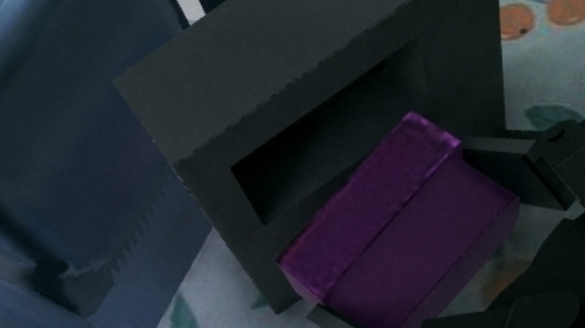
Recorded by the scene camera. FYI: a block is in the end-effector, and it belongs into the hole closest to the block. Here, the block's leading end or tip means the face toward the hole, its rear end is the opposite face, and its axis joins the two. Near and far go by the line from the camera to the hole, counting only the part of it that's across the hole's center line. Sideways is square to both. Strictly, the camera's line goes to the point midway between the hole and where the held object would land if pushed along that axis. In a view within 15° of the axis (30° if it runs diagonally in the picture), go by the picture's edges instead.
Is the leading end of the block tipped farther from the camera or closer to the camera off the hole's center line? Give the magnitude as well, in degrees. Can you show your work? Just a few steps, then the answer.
If it were straight, the block would be seen about 59° from end-on
It's seen about 68° from end-on
Its rear end leans 68 - 59 = 9° farther from the camera, so its leading end points closer to the camera
So: Closer, 9°

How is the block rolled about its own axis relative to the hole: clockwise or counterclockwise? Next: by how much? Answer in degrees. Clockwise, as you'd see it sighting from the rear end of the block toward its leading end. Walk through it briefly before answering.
Across its leading end, its midline runs from (285, 276) to (416, 133)
Matched to the hole, that would run from (284, 275) to (416, 135)
So it's rolled about 3° counterclockwise
So: Counterclockwise, 3°

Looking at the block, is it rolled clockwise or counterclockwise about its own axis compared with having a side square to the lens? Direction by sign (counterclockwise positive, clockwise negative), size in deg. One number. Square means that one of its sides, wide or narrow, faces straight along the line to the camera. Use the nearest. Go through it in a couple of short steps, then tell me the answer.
Across its leading end, its midline runs from (285, 276) to (416, 133)
Square to the camera, that would run from (292, 282) to (412, 124)
So it's rolled about 14° clockwise
So: -14

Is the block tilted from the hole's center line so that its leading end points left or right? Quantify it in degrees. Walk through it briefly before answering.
Leading end at (351, 204)
30 mm back along its center line: (425, 258)
If it were straight, that would be at (408, 268)
The difference has a component of 19.3 px right
At about 3.34 px/mm, that's 19.3 / 3.34 = 5.8 mm
Its rear end leans asin(5.8 / 30) = 11° that way, so its leading end points left
So: Left, 11°

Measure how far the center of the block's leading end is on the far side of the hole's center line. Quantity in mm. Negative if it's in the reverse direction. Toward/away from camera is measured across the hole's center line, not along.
+18.2

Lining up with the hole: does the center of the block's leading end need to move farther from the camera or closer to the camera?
Closer

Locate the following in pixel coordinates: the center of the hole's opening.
(336, 136)

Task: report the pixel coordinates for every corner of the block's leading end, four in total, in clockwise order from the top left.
(411, 108), (419, 156), (296, 292), (273, 259)

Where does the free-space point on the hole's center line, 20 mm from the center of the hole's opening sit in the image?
(374, 176)

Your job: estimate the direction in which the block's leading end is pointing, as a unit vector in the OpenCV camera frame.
[-0.67, -0.56, 0.48]

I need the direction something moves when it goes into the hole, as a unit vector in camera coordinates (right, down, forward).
[-0.47, -0.66, 0.59]

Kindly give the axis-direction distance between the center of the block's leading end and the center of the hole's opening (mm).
11.1 mm

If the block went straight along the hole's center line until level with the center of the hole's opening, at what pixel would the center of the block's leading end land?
(332, 182)

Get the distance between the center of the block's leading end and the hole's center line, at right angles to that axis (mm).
21.2 mm
